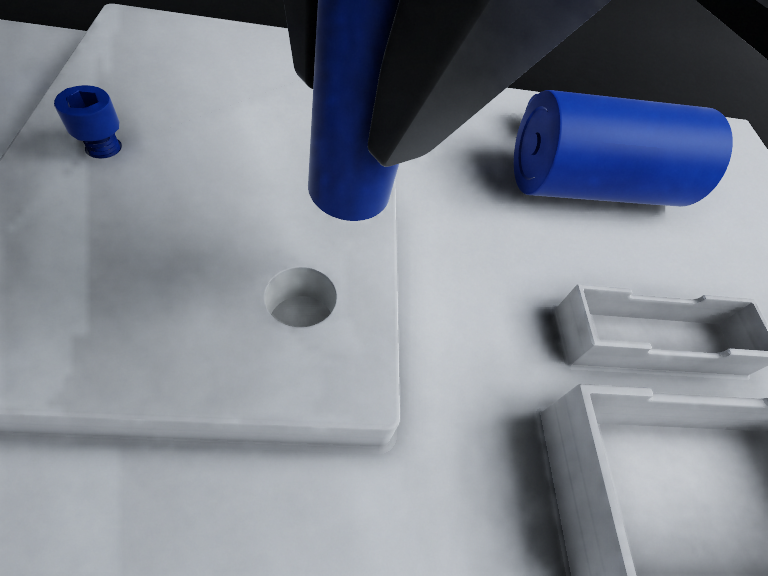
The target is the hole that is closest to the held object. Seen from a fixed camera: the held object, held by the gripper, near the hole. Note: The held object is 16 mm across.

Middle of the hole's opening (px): (301, 295)
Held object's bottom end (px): (349, 190)
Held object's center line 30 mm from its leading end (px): (373, 44)
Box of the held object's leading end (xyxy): [307, 160, 389, 222]
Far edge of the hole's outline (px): (303, 267)
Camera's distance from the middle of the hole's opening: 11.2 cm
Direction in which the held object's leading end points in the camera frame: [-0.18, 0.50, 0.85]
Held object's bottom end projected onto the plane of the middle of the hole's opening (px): (339, 276)

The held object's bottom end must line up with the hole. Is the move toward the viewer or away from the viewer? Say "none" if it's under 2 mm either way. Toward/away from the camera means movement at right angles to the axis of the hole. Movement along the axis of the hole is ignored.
Toward

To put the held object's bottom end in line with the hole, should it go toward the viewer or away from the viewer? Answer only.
Toward

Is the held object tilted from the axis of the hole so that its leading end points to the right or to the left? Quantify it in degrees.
Left, 2°

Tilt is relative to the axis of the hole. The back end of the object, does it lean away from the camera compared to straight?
No

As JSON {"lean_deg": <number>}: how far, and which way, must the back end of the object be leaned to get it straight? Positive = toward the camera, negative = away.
{"lean_deg": -3}

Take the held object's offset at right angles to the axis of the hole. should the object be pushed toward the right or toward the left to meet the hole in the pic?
toward the left

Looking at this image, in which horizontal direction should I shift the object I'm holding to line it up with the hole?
To the left.
